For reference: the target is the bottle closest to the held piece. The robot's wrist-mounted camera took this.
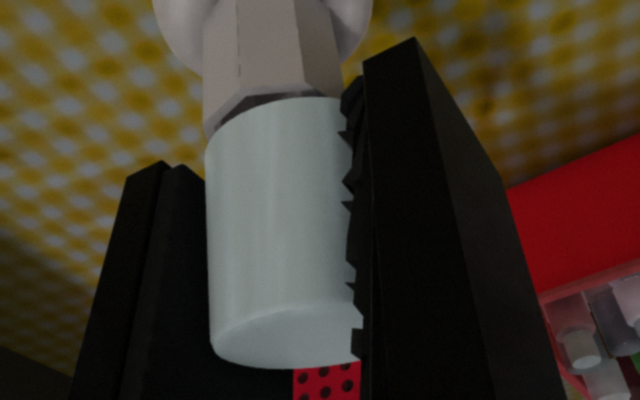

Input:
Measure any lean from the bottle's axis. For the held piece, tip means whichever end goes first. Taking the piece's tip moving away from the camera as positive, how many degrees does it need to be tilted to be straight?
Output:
8°

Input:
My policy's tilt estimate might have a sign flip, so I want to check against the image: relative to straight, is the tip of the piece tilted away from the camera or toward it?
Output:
The tip is tilted toward the camera.

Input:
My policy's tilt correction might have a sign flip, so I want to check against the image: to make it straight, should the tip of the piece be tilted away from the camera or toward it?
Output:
The tip should be tilted away from the camera.

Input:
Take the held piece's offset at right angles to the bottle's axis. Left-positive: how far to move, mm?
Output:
3 mm

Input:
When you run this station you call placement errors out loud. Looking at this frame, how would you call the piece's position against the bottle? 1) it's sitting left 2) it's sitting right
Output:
2

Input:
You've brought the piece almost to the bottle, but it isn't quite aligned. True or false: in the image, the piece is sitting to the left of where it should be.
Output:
False

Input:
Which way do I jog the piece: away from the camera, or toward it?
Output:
toward
